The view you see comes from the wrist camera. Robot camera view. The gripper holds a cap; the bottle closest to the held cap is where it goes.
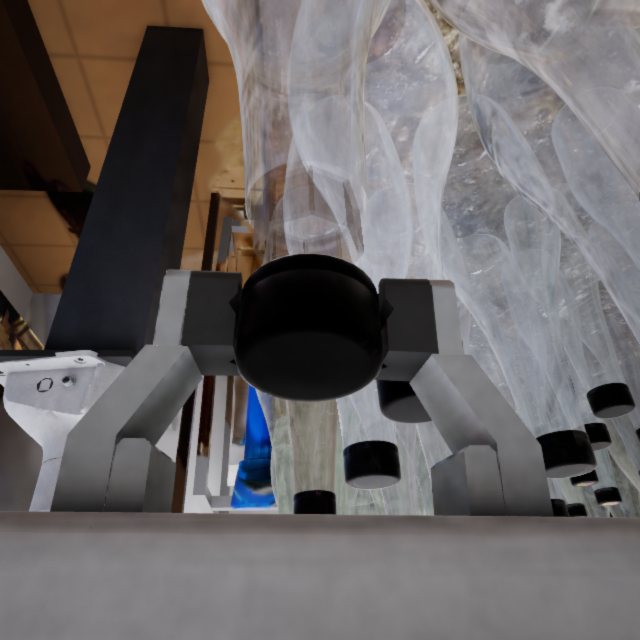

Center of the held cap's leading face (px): (309, 301)
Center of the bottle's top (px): (309, 251)
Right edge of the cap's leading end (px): (377, 300)
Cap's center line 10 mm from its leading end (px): (309, 338)
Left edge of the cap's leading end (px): (241, 302)
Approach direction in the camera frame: [-0.04, -0.83, 0.56]
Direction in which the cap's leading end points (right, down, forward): [-0.01, -0.79, 0.62]

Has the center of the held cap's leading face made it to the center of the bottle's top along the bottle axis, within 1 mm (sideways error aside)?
No
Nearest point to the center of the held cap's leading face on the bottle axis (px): (310, 284)
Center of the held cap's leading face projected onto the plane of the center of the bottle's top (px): (308, 268)

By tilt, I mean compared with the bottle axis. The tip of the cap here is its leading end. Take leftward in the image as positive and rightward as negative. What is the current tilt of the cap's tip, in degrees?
-1.6°

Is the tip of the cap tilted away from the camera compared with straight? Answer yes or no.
yes

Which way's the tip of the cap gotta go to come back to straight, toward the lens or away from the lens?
Toward

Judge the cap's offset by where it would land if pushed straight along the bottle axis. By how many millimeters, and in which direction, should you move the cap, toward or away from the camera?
6.1 mm toward the camera

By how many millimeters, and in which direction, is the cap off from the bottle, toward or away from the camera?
6.1 mm away from the camera

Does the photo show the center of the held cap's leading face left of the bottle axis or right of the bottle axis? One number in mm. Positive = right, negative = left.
-0.3
